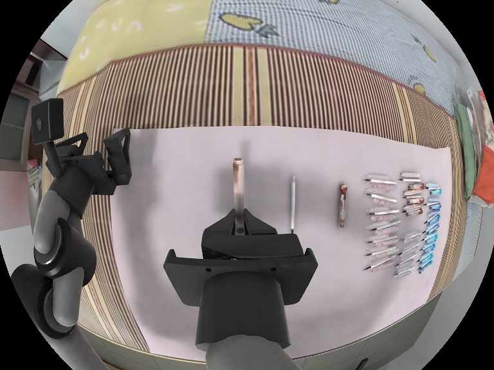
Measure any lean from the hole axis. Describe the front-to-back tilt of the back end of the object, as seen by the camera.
Leaning toward the camera
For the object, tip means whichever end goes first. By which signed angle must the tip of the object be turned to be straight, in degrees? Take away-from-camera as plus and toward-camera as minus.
-2°
